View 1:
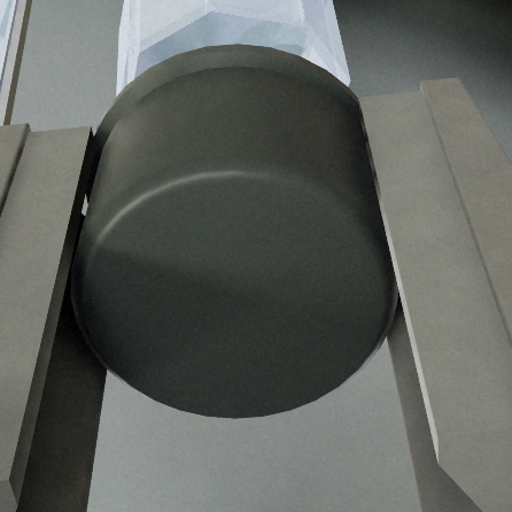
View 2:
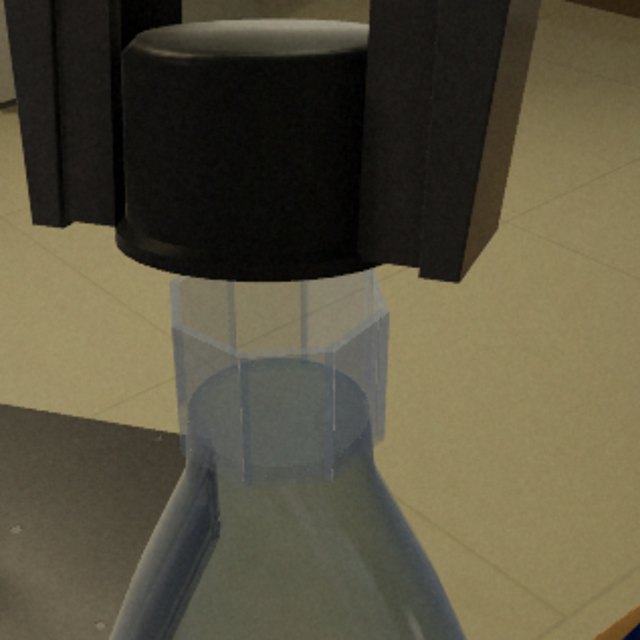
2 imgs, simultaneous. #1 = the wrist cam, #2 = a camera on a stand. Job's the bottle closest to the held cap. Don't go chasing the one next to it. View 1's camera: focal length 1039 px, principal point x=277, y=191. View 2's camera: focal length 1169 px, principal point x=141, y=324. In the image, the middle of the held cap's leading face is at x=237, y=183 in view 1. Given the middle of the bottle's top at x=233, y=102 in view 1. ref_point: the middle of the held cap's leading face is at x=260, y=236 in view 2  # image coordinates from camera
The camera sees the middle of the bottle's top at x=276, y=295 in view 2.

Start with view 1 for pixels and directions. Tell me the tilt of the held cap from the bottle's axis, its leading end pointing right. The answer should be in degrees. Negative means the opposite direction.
+3

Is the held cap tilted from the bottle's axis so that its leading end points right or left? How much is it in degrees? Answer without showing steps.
right, 3°

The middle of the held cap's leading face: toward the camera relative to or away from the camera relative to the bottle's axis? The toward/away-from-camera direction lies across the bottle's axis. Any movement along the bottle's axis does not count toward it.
away

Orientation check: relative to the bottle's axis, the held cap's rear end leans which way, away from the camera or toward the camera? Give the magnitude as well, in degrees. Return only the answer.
toward, 12°

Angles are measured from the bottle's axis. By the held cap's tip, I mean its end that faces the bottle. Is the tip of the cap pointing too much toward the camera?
No

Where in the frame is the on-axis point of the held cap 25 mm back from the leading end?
x=235, y=302

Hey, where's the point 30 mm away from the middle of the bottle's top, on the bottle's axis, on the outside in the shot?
x=244, y=268

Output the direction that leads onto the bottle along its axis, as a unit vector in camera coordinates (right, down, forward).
[-0.07, -0.68, 0.73]

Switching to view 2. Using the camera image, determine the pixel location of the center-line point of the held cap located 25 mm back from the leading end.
x=262, y=41

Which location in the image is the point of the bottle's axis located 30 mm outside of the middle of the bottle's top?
x=269, y=90

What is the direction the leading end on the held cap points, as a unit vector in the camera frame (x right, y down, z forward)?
[0.03, 0.94, 0.35]

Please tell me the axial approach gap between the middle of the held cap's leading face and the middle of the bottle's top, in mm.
11.4 mm

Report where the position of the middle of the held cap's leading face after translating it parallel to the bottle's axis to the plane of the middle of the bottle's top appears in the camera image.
x=263, y=309

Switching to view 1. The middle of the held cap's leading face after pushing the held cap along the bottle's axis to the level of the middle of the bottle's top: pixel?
x=233, y=126

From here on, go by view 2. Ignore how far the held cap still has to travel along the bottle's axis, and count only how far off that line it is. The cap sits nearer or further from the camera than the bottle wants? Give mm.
Nearer, 3.7 mm.

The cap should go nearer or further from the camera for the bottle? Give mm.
Further, 3.7 mm.
